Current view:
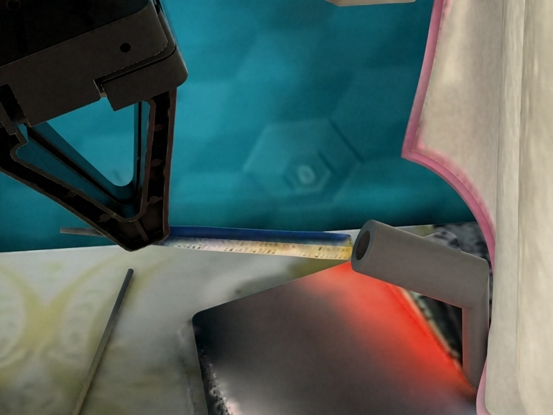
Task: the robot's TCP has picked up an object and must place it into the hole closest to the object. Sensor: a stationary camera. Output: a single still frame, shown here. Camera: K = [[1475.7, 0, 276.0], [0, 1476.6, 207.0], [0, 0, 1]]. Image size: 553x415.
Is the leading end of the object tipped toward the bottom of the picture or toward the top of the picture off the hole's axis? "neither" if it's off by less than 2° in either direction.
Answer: up
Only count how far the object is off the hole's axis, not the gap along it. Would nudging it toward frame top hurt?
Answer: No
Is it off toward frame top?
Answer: No
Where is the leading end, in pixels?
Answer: (348, 246)
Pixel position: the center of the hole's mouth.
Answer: (362, 245)
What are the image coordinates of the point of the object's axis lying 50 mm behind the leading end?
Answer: (190, 237)
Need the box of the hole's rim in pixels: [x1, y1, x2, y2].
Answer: [355, 230, 370, 260]
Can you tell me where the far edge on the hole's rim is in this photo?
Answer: (358, 243)
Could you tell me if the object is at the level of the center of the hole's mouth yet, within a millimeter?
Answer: no
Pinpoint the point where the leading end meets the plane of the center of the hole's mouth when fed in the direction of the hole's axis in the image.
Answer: (360, 251)
